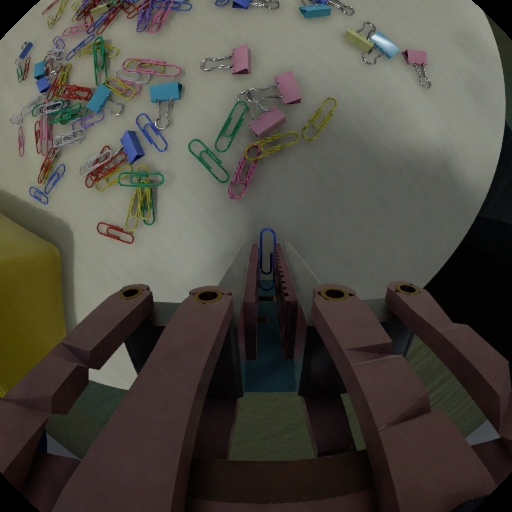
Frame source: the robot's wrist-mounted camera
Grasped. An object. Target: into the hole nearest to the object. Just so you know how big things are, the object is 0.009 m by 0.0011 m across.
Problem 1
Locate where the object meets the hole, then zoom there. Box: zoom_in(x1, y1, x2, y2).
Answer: zoom_in(220, 220, 320, 320)
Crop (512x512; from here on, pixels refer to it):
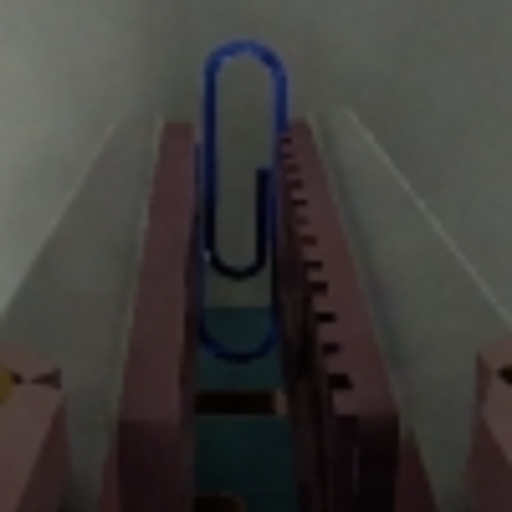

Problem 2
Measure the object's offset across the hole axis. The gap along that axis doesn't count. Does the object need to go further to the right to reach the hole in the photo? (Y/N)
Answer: N

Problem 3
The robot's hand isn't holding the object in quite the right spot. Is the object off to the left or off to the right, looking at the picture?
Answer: It's off to the right.

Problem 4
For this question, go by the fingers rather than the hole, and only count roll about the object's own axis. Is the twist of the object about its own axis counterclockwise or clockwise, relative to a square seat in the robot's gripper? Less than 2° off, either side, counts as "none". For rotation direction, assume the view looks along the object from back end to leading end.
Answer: clockwise

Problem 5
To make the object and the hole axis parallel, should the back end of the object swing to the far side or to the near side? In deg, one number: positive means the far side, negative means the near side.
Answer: 10
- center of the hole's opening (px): [213, 402]
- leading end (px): [237, 361]
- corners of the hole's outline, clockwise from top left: [149, 390], [278, 390], [280, 414], [146, 413]
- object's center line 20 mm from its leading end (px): [236, 180]
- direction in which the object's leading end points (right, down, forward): [0.02, 0.90, 0.44]
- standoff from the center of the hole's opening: 5 mm
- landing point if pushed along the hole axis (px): [236, 401]
